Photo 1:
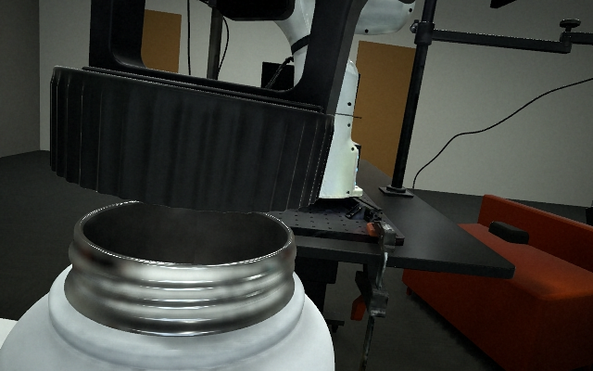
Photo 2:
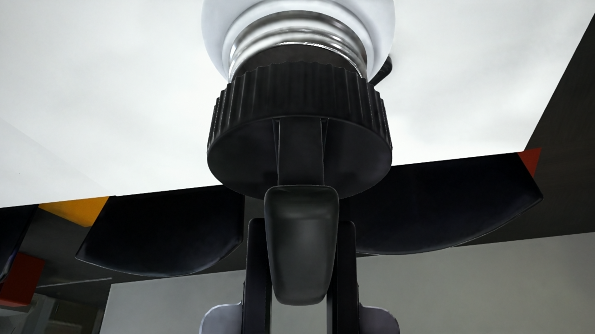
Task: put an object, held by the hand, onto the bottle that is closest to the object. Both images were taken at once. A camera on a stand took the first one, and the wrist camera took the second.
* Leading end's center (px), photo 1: [196, 175]
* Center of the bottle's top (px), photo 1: [192, 223]
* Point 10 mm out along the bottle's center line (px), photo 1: [195, 188]
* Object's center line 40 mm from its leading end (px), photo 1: [216, 22]
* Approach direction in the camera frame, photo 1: [-0.13, 0.97, 0.19]
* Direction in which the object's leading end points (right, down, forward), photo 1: [-0.17, 0.97, 0.19]
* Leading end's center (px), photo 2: [299, 120]
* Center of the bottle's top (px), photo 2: [297, 95]
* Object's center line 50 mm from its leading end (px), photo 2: [299, 241]
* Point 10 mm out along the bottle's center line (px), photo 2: [297, 114]
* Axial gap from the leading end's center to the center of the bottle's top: 13.5 mm
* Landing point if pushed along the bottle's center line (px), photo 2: [299, 95]
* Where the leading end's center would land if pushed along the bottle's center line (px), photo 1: [193, 222]
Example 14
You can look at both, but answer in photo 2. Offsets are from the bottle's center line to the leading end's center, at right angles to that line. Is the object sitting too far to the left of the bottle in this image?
No
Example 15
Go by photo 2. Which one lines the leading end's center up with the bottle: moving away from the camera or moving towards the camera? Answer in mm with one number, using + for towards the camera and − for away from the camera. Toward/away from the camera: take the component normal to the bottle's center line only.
-0.4
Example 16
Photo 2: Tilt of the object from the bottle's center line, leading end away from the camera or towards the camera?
Towards
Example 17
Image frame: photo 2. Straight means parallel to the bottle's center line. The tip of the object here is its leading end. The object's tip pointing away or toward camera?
toward
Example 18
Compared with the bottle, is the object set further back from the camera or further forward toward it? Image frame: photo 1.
Further back
